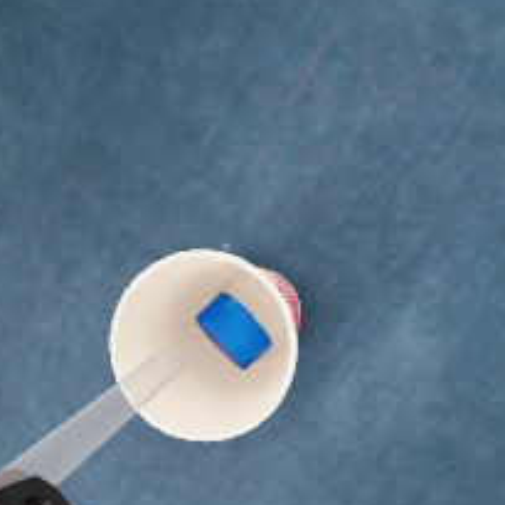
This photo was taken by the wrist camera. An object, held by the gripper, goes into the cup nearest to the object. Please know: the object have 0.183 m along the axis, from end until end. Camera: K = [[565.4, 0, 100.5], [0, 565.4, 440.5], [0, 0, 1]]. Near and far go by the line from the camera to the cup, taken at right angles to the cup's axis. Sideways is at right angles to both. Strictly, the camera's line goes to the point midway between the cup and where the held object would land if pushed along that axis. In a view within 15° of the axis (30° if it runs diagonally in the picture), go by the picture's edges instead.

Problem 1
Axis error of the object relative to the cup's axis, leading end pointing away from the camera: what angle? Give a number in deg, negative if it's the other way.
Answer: -4
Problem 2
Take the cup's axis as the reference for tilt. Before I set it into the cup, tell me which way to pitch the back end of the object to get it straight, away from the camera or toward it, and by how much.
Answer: Toward the camera by 4°
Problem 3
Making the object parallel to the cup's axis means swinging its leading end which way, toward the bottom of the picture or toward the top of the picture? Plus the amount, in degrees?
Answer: Down, 4 deg
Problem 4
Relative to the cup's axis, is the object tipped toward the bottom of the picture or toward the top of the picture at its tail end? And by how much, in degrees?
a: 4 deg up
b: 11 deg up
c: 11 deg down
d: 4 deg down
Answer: d
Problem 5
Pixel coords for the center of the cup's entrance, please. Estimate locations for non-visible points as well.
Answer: [196, 351]
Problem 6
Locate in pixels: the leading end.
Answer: [169, 362]
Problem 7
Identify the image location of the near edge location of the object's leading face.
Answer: [181, 355]
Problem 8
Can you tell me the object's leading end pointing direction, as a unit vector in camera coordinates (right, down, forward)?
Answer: [0.45, -0.40, 0.80]
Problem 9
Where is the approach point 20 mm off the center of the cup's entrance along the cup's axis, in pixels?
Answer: [181, 360]
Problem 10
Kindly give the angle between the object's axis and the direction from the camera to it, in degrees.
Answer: 26 deg
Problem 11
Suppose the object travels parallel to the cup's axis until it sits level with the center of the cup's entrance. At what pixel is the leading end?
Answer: [193, 348]
